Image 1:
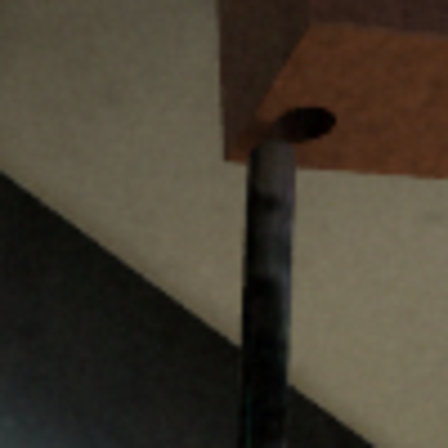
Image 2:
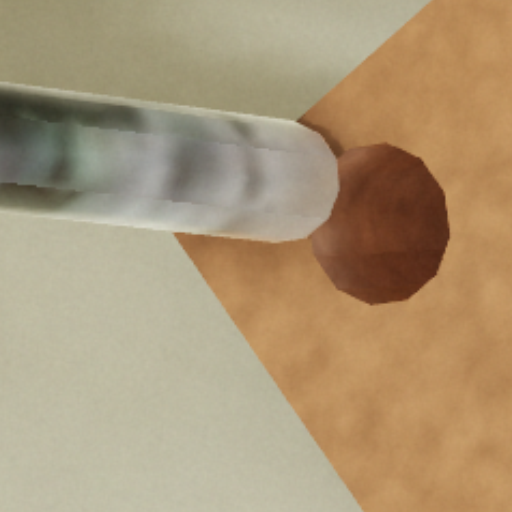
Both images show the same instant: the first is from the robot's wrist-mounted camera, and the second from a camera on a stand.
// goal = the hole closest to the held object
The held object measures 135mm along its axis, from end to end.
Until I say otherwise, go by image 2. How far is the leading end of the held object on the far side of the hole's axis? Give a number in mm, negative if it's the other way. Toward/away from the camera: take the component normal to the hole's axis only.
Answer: 4
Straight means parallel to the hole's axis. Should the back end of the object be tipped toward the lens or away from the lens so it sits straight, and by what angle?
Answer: Toward the lens, 2°
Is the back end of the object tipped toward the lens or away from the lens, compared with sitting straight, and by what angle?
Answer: Away from the lens, 2°
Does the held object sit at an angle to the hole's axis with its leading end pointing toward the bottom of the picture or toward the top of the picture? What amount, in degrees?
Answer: down, 4°
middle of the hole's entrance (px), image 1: [303, 125]
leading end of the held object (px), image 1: [272, 149]
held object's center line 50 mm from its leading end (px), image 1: [263, 434]
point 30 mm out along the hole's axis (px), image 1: [310, 297]
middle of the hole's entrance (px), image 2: [378, 223]
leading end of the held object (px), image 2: [295, 182]
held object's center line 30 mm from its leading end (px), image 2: [60, 156]
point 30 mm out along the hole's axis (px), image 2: [164, 234]
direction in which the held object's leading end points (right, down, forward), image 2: [0.48, 0.07, 0.88]
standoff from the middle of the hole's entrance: 4 mm
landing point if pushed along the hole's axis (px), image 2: [320, 181]
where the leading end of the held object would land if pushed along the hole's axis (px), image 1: [271, 128]
